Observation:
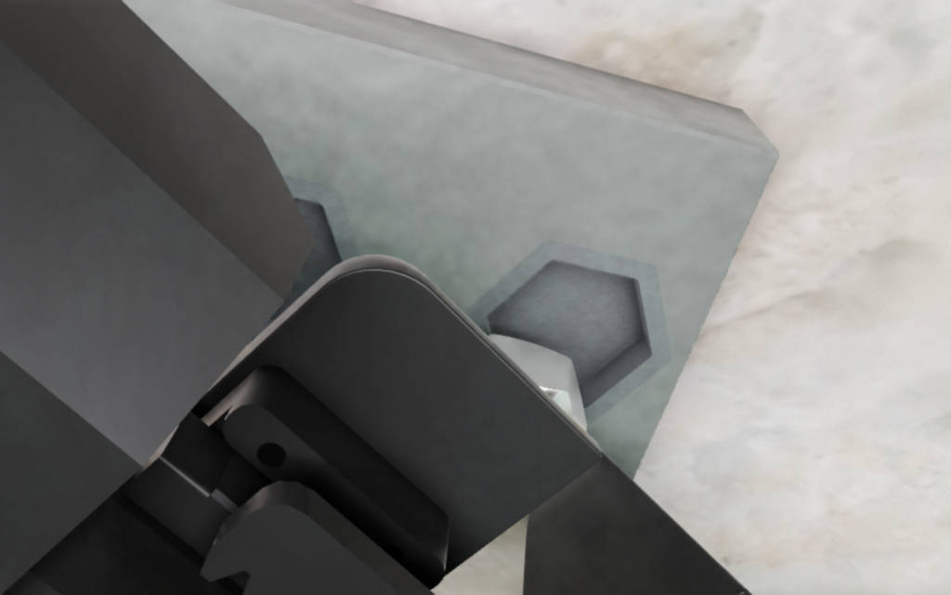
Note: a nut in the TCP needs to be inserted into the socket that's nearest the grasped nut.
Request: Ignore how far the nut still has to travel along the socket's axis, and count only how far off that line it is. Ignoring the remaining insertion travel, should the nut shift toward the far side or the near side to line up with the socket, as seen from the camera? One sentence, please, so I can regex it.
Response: It should shift toward the near side.
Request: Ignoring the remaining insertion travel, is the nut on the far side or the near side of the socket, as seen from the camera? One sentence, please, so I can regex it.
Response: It is on the far side.
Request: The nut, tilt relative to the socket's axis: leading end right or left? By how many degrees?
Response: right, 10 deg
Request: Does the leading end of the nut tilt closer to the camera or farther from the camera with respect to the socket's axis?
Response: farther
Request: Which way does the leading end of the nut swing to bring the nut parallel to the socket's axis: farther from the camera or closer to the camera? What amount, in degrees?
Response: closer, 2 deg
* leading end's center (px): (511, 397)
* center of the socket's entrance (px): (569, 336)
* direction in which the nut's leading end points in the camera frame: [0.13, -0.48, 0.87]
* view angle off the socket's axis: 32 deg
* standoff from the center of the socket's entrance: 11.3 mm
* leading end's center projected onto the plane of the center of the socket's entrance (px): (506, 361)
